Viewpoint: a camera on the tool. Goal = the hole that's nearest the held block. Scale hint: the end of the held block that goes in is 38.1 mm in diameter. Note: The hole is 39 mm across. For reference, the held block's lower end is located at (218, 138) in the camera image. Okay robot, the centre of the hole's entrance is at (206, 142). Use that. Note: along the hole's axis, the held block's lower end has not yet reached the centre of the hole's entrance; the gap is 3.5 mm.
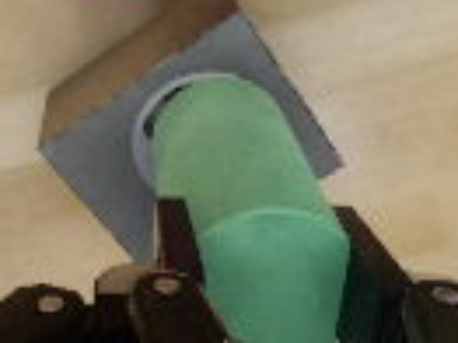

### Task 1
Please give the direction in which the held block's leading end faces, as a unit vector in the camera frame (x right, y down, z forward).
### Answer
[0.00, -0.43, 0.90]
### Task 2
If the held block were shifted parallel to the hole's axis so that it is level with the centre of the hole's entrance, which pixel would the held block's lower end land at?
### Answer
(217, 133)
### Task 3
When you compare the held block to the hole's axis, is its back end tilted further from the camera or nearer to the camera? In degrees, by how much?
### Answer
0°
